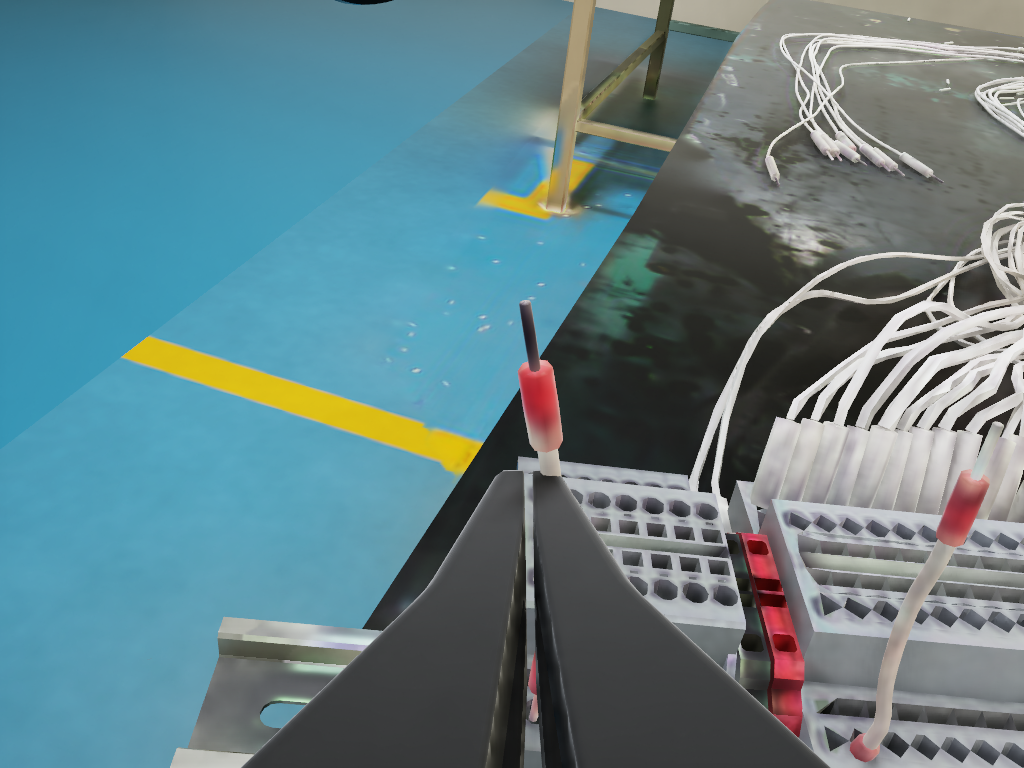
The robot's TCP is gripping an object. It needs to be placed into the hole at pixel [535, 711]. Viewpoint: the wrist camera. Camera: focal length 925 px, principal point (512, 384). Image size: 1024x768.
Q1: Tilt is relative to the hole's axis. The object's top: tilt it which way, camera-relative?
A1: Away from the camera.

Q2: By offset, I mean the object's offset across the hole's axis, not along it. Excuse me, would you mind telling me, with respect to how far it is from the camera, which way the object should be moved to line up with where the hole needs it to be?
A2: Farther from the camera

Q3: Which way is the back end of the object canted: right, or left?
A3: It's canted left.

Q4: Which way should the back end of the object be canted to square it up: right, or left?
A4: It should be canted right.
